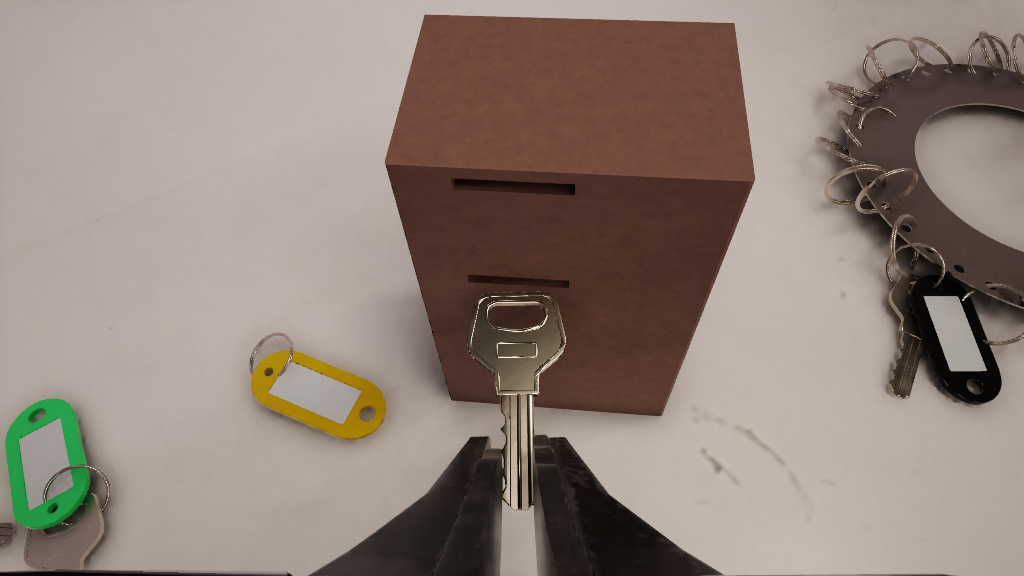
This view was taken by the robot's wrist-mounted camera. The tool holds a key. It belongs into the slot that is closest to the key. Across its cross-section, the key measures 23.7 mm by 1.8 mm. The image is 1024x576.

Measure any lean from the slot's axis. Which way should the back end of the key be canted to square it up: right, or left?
It should be canted left.
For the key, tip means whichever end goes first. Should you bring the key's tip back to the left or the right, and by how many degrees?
The right, 6°
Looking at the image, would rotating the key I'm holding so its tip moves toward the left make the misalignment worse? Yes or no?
Yes
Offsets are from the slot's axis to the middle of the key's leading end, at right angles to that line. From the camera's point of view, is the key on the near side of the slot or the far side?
The far side.
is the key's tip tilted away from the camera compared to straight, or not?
no
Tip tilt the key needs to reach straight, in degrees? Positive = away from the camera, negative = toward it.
+10°
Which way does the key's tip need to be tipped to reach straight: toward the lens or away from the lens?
Away from the lens, by 10°.
